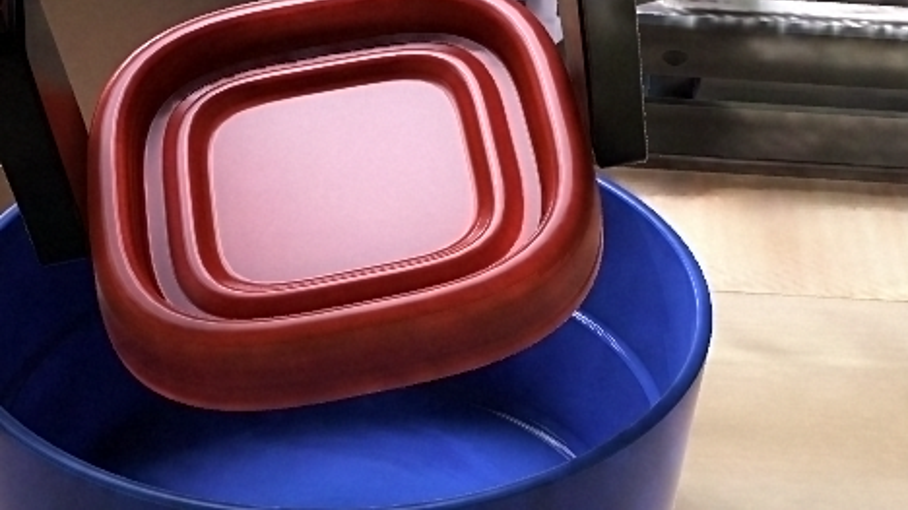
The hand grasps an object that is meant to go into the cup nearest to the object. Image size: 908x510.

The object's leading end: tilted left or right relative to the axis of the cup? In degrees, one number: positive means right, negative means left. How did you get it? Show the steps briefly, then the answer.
Leading end at [336, 198]
10 mm back along its center line: [325, 148]
If it were straight, that would be at [336, 134]
The difference has a component of 10.9 px left
At about 7.42 px/mm, that's 10.9 / 7.42 = 1.5 mm
Its back end leans asin(1.5 / 10) = 9° that way, so its leading end points right
Answer: 9

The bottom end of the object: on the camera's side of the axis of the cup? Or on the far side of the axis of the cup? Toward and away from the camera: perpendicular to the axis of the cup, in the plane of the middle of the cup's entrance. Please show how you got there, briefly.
Leading end at [336, 198], cup at [337, 285]
Gap along the axis ≈ 14.9 mm
Pushed straight in, it lands at [335, 290]
Its miss has a component of 4.2 px towards the camera
Scale that way ≈ 3.68 px/mm
Offset = 4.2 / 3.68 = 1.1 mm
Answer: camera's side

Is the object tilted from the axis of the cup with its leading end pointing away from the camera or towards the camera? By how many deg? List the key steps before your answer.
If it were straight, the object would be seen about 61° from end-on
It's seen about 44° from end-on
Its back end leans 61 - 44 = 17° towards the camera, so its leading end points away from the camera
Answer: 17° away

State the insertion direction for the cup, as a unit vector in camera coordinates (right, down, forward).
[-0.07, 0.88, 0.47]

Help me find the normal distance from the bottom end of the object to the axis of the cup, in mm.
1.2
